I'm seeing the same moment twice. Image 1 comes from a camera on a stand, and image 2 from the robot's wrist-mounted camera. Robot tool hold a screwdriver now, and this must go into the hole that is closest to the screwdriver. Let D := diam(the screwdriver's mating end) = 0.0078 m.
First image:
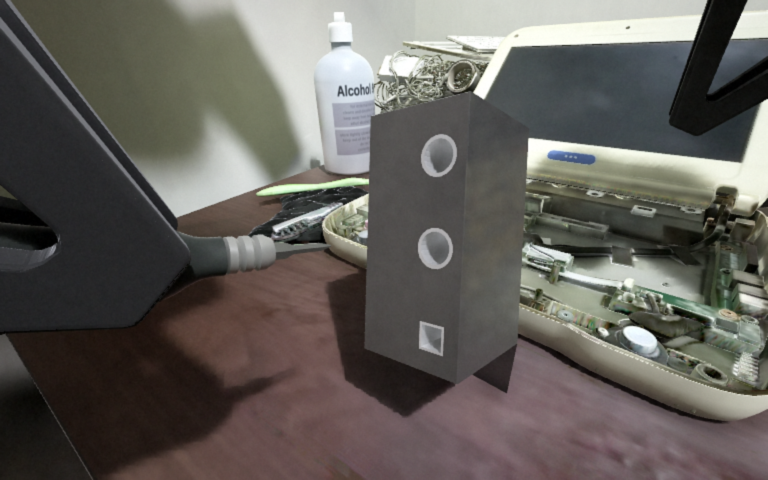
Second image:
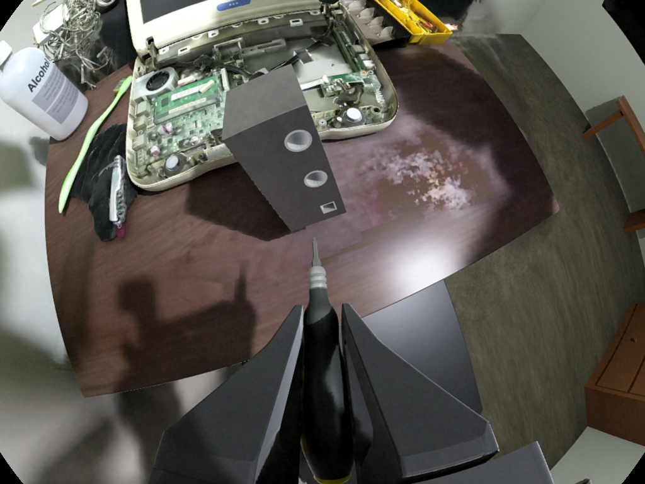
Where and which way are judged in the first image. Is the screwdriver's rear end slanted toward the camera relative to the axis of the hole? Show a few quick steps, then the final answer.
Leading end at (330, 245)
20 mm back along its center line: (247, 253)
If it were straight, that would be at (253, 249)
The difference has a component of 8.2 px away from the camera
At about 2.33 px/mm, that's 8.2 / 2.33 = 3.5 mm
Its rear end leans asin(3.5 / 20) = 10° that way, so its leading end points toward the camera
Answer: No

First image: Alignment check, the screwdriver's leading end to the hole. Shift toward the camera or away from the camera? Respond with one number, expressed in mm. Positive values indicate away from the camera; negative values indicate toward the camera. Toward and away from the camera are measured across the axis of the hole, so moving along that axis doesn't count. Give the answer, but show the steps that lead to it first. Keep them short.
The first image: leading end at (330, 245), hole at (434, 248)
The second image: leading end at (314, 237), hole at (315, 179)
Let g be the gap along the axis, d the offset away from the first image's camera, and s the offset downward in the first image
s ≈ -2.6 mm
In the first image it looks 25.5 mm out along the axis: 0.55 g + 0.84 d + 0.02 s = 25.5
In the second image it looks -8.0 mm across the axis (right is positive): -0.98 d + 0.22 s = -8.0
Solving: g = 34.9 mm, d = 7.6 mm
Answer: -7.6

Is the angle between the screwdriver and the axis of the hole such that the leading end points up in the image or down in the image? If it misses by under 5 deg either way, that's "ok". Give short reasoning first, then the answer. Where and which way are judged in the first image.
Leading end at (330, 245)
20 mm back along its center line: (247, 253)
If it were straight, that would be at (253, 249)
The difference has a component of 3.6 px down in the image
At about 4.79 px/mm, that's 3.6 / 4.79 = 0.8 mm
Its rear end leans asin(0.8 / 20) = 2° that way, so its leading end points up in the image
Answer: ok
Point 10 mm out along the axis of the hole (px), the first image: (415, 250)
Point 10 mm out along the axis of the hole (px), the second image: (319, 192)
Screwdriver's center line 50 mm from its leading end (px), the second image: (322, 349)
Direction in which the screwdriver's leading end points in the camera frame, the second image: [-0.07, -0.91, 0.41]
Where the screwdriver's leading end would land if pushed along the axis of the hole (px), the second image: (300, 182)
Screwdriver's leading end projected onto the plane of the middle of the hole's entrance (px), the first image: (414, 241)

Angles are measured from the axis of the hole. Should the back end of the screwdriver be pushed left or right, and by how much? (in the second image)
Right, 9°

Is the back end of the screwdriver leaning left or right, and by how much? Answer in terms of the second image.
Left, 9°
